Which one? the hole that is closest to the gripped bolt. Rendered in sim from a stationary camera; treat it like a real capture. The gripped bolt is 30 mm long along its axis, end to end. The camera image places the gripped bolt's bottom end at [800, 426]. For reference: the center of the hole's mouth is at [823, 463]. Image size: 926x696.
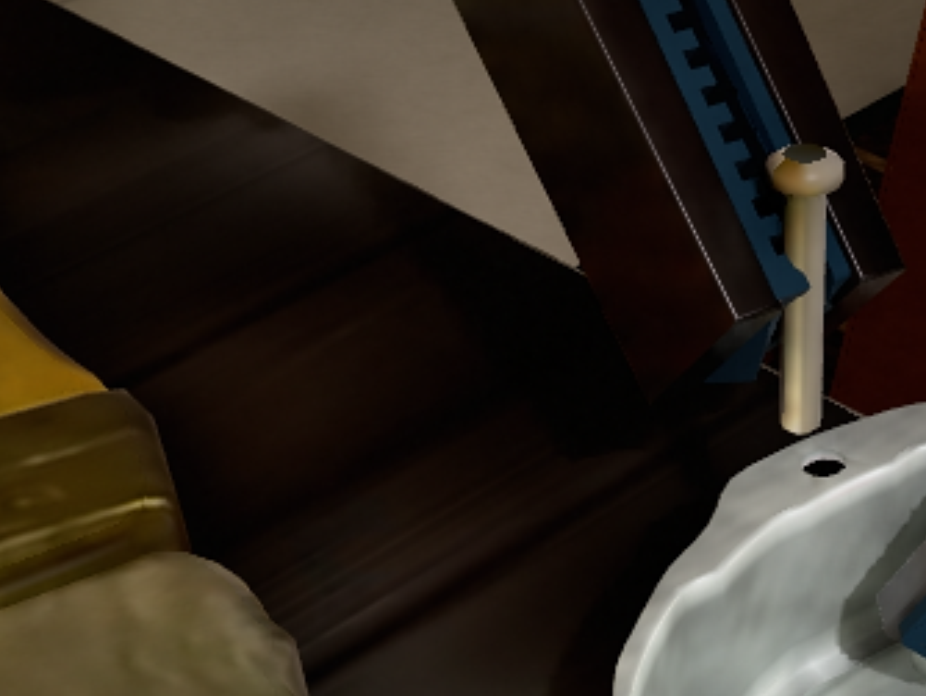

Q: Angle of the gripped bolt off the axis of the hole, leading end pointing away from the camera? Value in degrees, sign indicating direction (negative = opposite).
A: -3
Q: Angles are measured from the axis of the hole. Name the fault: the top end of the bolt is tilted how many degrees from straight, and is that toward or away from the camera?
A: 3 degrees away from the camera
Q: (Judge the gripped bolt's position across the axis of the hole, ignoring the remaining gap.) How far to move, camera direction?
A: 2.6 mm toward the camera.
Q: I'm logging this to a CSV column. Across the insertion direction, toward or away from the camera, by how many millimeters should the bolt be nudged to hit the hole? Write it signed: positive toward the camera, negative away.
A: 2.6
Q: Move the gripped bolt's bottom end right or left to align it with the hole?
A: Right
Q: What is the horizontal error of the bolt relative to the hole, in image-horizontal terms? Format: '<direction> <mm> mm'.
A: left 2.1 mm
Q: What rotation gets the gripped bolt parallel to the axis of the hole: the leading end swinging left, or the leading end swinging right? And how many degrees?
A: 4° right
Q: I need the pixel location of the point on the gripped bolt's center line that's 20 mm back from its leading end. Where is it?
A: [803, 250]
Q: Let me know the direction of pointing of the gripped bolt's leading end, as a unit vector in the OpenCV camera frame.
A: [-0.01, 0.81, 0.59]
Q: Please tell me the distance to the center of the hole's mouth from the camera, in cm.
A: 24.3 cm
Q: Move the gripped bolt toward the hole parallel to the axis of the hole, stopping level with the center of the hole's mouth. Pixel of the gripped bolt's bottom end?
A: [801, 449]
